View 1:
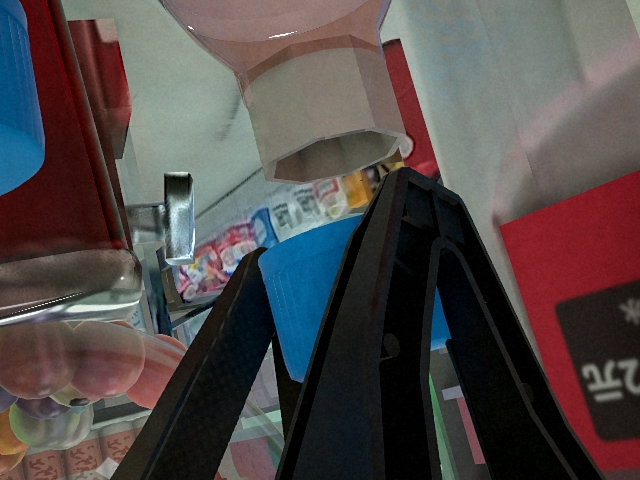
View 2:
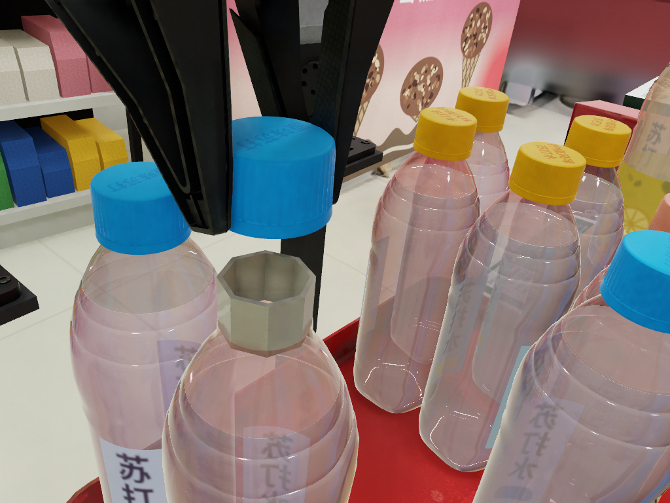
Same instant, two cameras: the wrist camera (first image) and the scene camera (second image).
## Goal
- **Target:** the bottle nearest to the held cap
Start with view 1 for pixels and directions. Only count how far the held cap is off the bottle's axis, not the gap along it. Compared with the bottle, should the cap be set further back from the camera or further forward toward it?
Further back
